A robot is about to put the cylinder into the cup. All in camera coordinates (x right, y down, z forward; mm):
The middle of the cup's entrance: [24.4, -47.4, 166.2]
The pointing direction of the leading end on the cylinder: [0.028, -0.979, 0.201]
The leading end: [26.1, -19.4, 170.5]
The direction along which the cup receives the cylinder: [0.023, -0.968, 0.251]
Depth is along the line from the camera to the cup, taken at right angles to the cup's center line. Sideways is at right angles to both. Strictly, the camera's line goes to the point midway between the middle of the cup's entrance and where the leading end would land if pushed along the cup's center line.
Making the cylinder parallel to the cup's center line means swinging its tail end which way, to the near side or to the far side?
Near side
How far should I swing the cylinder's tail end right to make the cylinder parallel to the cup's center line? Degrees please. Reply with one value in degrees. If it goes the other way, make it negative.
1
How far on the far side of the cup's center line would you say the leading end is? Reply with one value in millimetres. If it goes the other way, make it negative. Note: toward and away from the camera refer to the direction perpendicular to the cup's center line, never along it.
11.4
